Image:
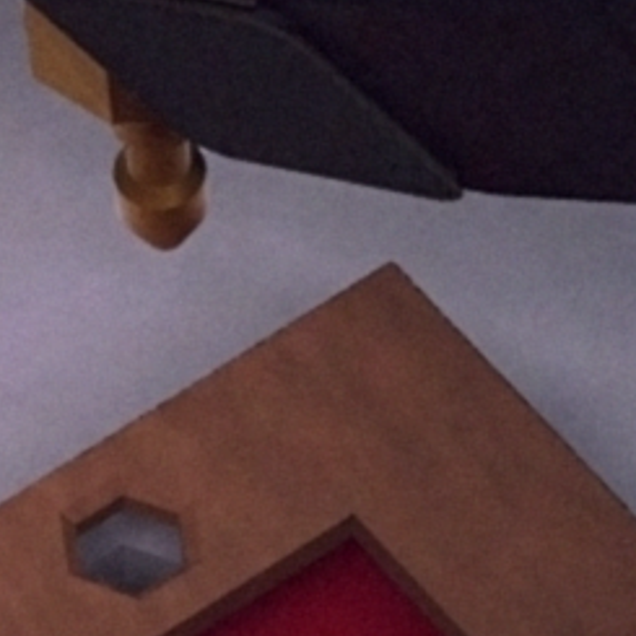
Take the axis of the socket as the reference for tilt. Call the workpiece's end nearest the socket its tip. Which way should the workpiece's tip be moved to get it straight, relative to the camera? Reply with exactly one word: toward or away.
toward
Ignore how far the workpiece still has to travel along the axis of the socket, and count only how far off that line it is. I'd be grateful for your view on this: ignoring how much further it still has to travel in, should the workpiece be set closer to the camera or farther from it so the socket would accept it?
closer
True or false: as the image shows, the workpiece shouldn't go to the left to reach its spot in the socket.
False
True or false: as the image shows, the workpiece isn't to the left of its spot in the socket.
True
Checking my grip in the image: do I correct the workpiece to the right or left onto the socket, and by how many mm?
Left, 2 mm
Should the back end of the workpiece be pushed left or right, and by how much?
Right, 3°
